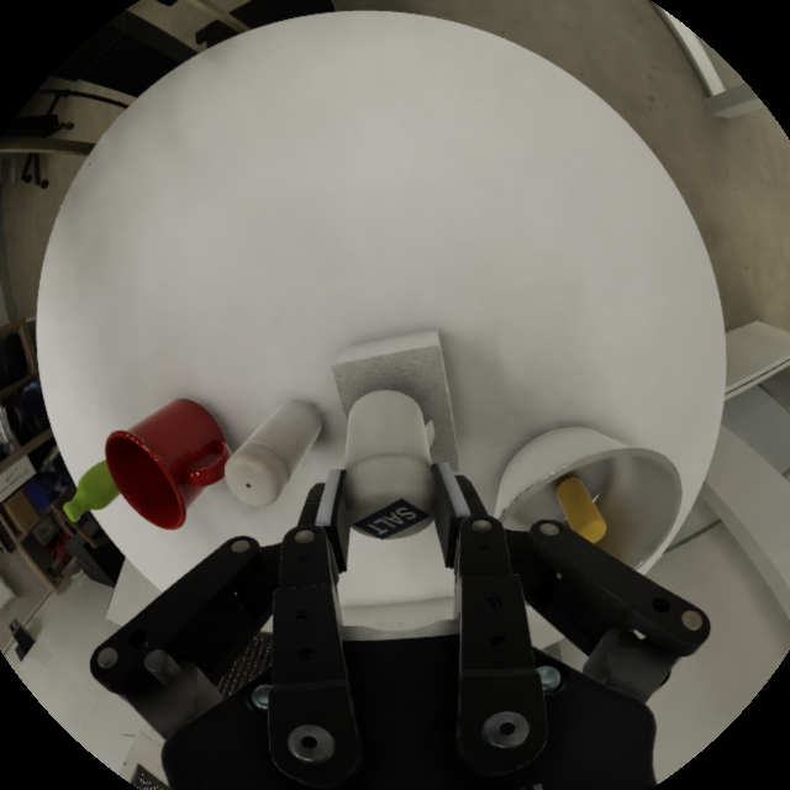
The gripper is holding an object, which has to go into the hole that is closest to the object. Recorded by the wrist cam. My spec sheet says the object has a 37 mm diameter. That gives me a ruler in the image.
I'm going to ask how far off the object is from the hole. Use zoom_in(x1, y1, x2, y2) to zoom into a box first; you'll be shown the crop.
zoom_in(220, 290, 510, 580)
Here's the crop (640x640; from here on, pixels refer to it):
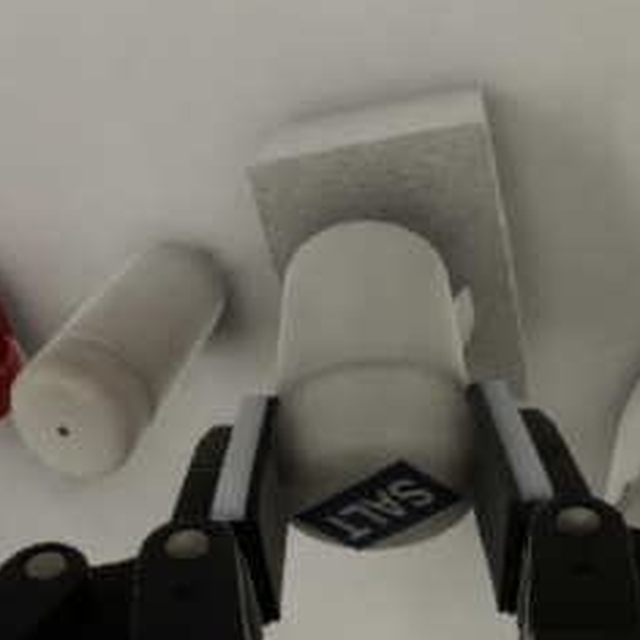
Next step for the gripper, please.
Tilt the object's tail end 12° left and 11° closer to the camera, pivoting on its leading end. Move the object 0.0091 m right and 0.0136 m farther from the camera. Then slide it straight in.
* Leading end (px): (365, 282)
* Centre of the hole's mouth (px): (397, 315)
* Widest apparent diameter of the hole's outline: 152 px
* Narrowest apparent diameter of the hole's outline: 132 px
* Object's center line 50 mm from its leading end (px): (374, 461)
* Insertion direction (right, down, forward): [0.11, -0.37, 0.92]
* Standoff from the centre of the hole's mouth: 0.0133 m
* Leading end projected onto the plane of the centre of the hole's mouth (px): (373, 259)
